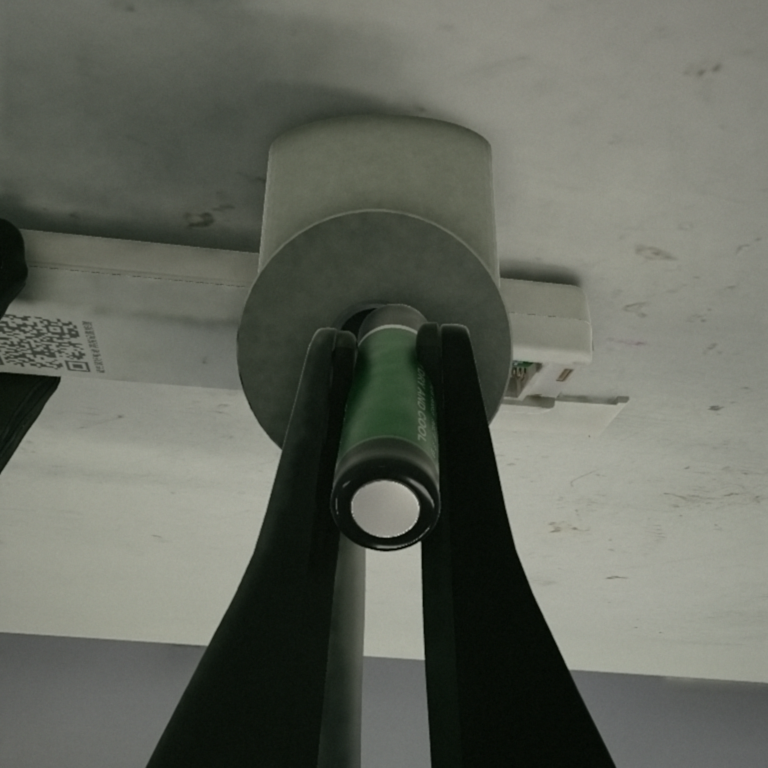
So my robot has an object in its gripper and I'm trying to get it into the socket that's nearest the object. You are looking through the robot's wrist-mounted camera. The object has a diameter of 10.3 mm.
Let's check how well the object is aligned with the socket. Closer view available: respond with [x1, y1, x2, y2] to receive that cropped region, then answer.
[260, 200, 550, 490]
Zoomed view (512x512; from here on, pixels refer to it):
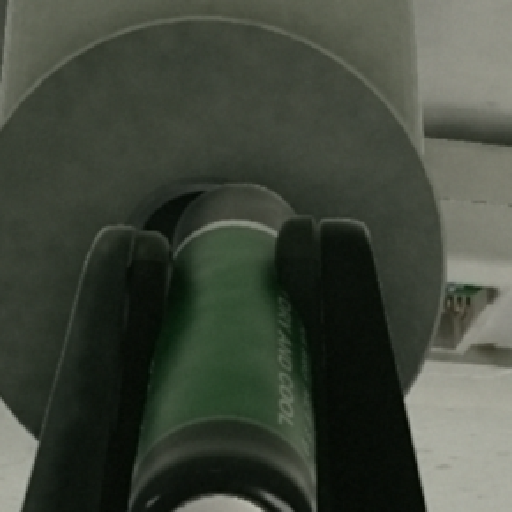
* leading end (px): [239, 236]
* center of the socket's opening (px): [201, 262]
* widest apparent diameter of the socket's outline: 158 px
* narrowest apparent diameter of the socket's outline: 155 px
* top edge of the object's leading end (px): [239, 177]
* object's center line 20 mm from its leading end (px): [233, 346]
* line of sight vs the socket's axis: 2 degrees
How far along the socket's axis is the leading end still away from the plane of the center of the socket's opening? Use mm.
Unclear from nearly end-on: roughly 11 to 26 mm. A side view would help.
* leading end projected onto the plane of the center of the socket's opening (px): [241, 241]
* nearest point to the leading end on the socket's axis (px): [194, 259]
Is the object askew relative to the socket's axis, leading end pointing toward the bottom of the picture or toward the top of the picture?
up
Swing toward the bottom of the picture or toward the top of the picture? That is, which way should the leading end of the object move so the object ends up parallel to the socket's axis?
down
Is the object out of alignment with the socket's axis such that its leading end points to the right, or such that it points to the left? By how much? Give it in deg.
1 degree right
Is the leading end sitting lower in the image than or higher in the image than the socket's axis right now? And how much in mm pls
1.8 mm higher
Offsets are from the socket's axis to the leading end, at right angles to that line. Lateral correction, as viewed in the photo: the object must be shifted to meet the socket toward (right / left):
Left
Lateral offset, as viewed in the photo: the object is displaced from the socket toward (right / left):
Right
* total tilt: 23 degrees
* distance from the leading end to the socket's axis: 4.0 mm
